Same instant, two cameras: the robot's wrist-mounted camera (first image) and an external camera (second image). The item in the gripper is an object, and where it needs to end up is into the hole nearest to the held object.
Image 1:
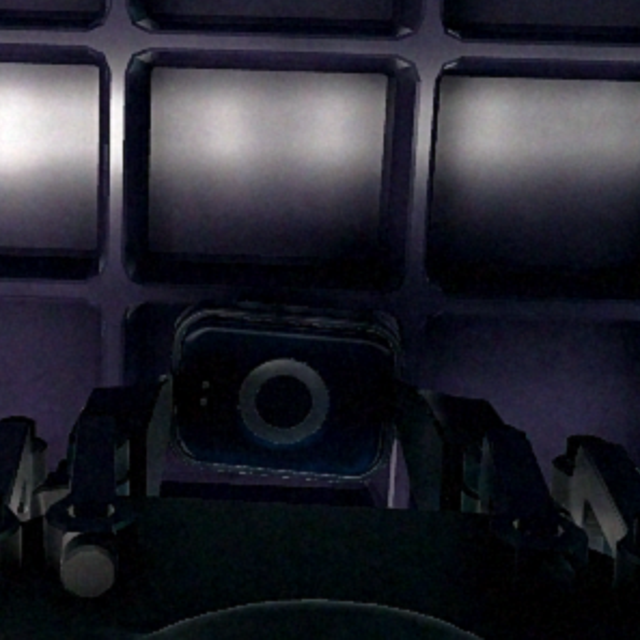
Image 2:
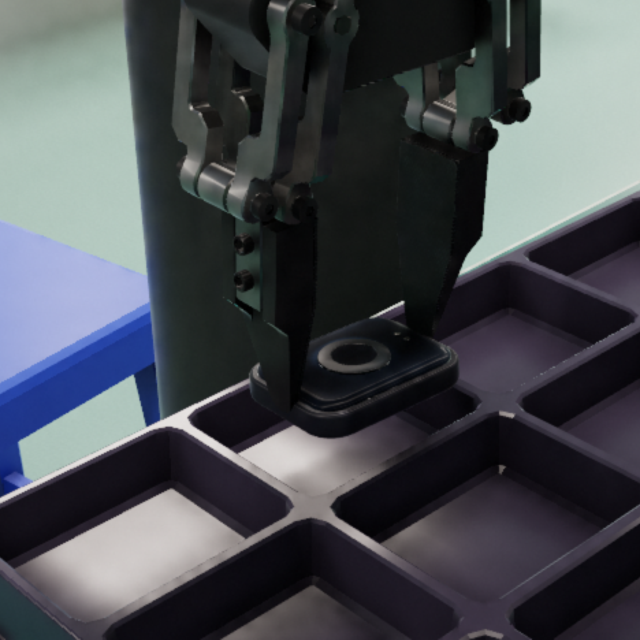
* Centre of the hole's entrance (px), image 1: x=258, y=416
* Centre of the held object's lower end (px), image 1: x=282, y=384
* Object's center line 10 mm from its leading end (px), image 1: x=283, y=401
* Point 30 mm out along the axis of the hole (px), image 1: x=261, y=465
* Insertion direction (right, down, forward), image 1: [0.04, -0.18, 0.98]
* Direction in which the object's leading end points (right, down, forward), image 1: [0.05, -0.22, 0.97]
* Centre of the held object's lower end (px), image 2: x=355, y=388
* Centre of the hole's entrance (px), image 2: x=335, y=409
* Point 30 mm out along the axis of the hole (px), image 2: x=332, y=318
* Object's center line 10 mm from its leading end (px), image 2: x=354, y=356
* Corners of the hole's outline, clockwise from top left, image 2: x=180, y=417, x=354, y=333, x=489, y=402, x=312, y=500
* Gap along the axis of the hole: 15.0 mm
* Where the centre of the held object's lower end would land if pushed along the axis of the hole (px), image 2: x=356, y=434
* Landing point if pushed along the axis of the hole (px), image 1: x=278, y=363
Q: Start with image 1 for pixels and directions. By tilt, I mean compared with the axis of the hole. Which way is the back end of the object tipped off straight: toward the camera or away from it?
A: The back end is tipped away from the camera.
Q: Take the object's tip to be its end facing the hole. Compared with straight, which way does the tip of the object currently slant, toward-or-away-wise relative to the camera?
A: Toward the camera
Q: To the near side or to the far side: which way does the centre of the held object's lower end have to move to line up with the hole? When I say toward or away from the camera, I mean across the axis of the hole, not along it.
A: Far side
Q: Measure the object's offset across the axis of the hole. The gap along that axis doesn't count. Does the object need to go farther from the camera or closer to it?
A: Farther from the camera, by 12.8 mm.
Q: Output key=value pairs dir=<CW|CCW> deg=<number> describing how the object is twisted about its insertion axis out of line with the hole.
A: dir=CW deg=3
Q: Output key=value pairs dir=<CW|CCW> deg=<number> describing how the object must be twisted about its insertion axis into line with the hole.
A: dir=CCW deg=3
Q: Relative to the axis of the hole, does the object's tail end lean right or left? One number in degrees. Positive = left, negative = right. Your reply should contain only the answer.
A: +1
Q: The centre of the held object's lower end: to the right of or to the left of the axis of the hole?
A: Right
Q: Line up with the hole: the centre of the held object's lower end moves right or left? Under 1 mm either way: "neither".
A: Left
